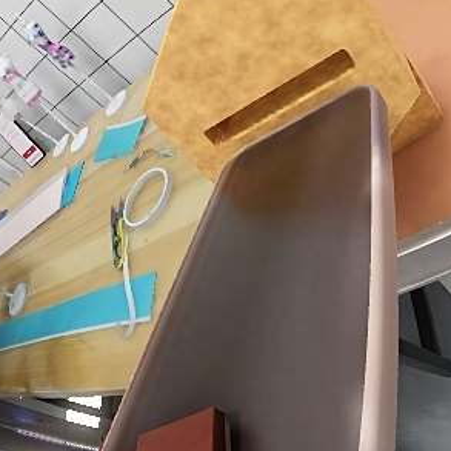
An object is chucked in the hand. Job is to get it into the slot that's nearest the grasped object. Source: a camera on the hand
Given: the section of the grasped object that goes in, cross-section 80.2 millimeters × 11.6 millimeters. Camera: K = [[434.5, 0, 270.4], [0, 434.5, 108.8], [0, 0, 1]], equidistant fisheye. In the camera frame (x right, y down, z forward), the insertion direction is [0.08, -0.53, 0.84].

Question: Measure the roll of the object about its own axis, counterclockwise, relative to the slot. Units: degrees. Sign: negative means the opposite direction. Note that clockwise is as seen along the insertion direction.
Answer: 2

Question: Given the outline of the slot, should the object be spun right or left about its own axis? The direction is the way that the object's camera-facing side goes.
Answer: right

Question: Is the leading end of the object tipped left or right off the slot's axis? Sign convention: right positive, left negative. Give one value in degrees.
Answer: 6

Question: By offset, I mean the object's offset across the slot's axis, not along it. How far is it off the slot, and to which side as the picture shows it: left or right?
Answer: 13 mm to the right

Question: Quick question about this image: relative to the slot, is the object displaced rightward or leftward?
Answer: It's displaced rightward.

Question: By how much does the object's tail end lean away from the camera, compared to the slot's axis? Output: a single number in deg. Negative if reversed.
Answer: -1

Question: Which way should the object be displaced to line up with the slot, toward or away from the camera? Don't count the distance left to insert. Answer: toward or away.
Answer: toward

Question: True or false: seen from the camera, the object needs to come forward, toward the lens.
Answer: True

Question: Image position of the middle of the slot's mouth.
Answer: (276, 102)

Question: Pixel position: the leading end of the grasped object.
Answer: (302, 126)

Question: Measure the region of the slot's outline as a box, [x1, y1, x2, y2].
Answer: [202, 47, 359, 149]

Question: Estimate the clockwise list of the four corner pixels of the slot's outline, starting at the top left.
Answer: (202, 132), (344, 47), (359, 68), (218, 149)

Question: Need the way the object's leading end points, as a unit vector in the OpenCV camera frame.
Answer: [0.18, -0.51, 0.84]

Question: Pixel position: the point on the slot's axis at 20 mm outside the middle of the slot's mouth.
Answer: (272, 127)

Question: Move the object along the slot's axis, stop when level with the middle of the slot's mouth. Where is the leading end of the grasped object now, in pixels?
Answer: (302, 110)
